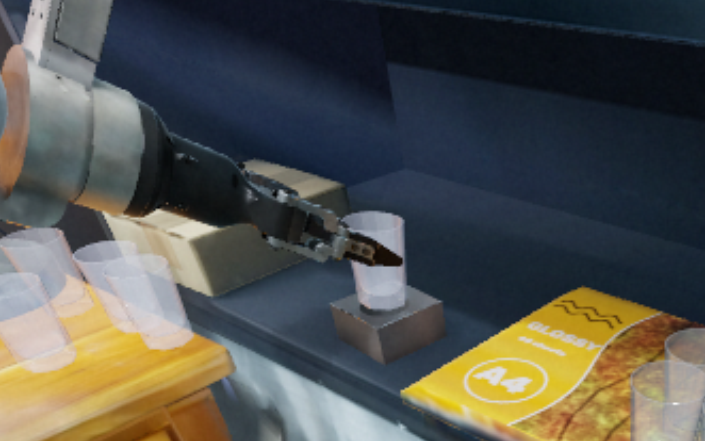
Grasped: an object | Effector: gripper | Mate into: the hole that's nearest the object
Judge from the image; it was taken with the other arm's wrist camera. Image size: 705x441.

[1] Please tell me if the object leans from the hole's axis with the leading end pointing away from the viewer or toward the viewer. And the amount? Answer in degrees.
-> toward, 0.7 degrees

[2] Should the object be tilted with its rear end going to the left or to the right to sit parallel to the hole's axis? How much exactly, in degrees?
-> left, 3.6 degrees

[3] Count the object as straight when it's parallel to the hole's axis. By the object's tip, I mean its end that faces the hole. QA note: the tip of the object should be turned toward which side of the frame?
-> Right

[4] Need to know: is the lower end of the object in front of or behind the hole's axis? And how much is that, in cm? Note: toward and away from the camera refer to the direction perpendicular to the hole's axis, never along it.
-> Can't tell exactly from this view: somewhere between 1.60 cm in front and 0.20 cm behind. I'd look again from closer, or from another side.
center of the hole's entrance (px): (384, 304)
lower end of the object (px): (384, 301)
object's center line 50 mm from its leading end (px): (375, 245)
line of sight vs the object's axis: 66.4 degrees
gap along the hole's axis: 0.35 cm
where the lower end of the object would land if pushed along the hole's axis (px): (384, 305)
